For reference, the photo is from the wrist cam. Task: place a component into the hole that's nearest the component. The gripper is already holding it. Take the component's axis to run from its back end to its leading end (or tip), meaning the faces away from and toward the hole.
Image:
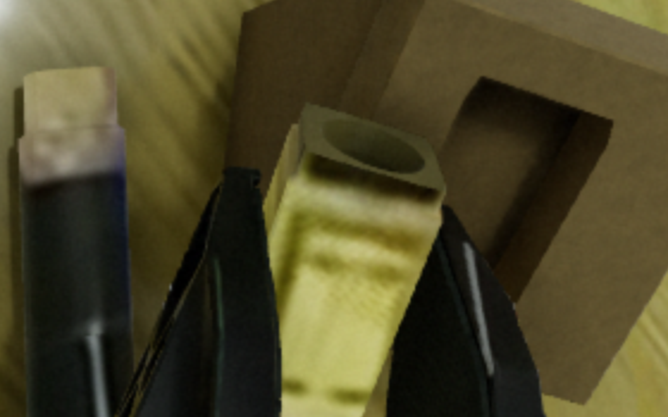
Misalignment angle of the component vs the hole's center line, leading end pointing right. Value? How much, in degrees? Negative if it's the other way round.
-2
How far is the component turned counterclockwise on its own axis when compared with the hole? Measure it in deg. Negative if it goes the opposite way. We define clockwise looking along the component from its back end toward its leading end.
2
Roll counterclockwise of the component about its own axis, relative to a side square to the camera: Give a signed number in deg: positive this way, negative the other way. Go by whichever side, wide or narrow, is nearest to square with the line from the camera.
-24
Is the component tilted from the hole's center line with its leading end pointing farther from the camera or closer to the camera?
farther
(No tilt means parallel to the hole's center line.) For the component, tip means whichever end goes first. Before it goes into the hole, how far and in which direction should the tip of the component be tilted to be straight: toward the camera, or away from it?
5° toward the camera
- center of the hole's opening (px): (491, 210)
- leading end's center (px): (324, 231)
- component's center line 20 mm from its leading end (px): (331, 303)
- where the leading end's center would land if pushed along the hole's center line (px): (323, 217)
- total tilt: 6°
